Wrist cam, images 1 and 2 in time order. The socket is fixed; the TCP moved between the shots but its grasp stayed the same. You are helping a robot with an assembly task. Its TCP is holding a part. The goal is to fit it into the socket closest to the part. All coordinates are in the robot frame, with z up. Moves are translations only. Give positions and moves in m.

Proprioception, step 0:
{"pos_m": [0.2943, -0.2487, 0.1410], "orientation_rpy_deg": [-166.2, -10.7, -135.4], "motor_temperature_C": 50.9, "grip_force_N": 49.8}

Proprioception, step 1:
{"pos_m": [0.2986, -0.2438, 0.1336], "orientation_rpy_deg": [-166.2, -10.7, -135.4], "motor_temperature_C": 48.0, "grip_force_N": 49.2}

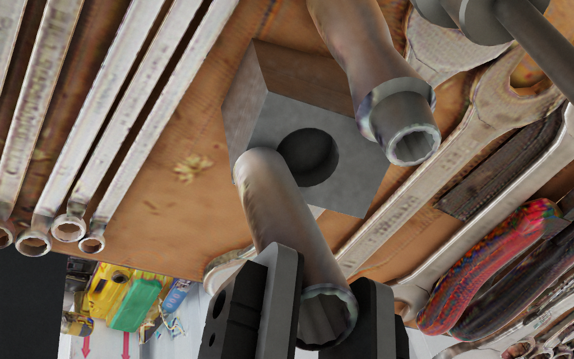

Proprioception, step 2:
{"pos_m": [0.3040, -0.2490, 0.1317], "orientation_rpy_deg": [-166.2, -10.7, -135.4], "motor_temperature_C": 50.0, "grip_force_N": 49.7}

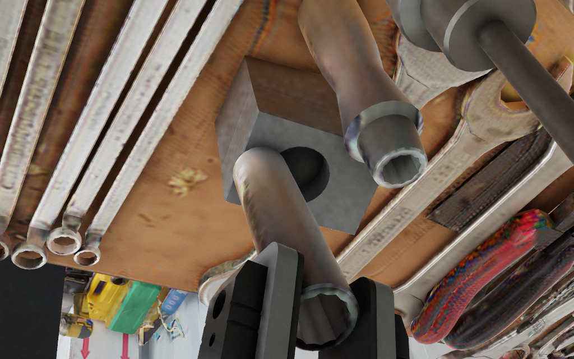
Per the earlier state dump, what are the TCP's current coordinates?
[0.3040, -0.2490, 0.1317]
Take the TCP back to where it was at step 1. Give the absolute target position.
[0.2986, -0.2438, 0.1336]
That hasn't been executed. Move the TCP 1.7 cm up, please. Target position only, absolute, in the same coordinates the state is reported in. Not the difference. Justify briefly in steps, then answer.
Now at [0.3040, -0.2490, 0.1317]
Move by [0.0000, 0.0000, 0.0170]
x: 0.3040 + 0.0000 = 0.3040
y: -0.2490 + 0.0000 = -0.2490
z: 0.1317 + 0.0170 = 0.1487
Answer: [0.3040, -0.2490, 0.1487]
